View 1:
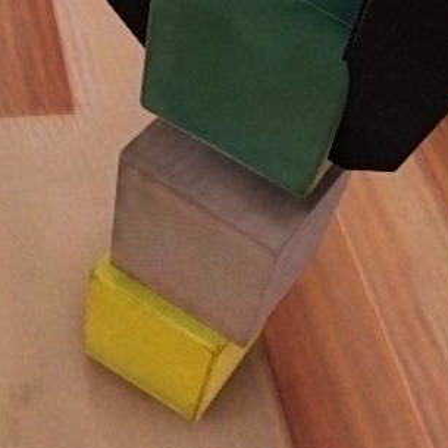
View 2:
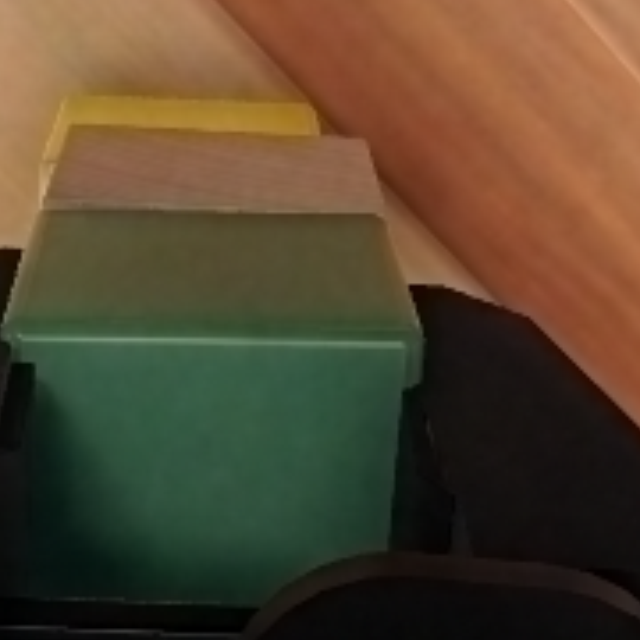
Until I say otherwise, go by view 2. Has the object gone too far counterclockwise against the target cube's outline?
Yes
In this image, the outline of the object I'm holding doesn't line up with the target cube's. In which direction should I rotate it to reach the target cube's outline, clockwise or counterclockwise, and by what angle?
Clockwise, 2°.
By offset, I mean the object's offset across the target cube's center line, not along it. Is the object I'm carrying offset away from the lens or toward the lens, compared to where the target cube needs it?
It's offset toward the lens.
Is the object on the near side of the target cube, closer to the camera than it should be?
Yes
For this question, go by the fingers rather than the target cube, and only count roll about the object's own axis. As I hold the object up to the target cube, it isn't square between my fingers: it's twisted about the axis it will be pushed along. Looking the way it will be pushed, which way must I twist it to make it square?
Clockwise
